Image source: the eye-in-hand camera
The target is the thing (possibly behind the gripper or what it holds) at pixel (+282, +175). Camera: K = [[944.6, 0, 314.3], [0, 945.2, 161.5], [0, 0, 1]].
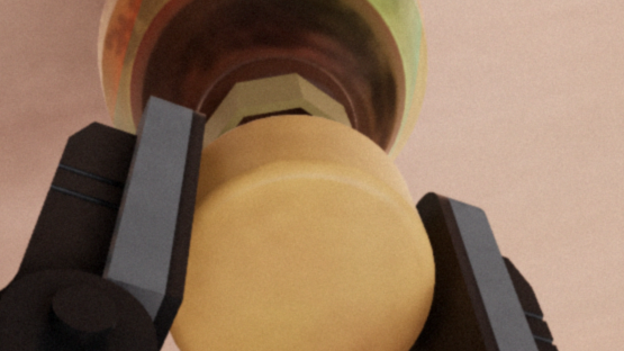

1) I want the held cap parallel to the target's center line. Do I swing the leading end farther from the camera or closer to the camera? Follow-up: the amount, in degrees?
1° closer

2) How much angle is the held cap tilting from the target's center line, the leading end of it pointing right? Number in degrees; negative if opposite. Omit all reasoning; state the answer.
-1

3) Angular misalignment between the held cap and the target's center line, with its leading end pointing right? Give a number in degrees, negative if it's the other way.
-1
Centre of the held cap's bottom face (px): (289, 229)

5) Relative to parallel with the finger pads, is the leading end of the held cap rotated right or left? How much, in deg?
0°

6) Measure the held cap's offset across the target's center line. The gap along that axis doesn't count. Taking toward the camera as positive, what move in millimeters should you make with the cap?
-5.3 mm
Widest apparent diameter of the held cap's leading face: 249 px
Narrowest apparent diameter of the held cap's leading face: 224 px
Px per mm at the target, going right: 6.4
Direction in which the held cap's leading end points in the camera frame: [-0.11, -0.36, 0.93]
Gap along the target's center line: 29.7 mm
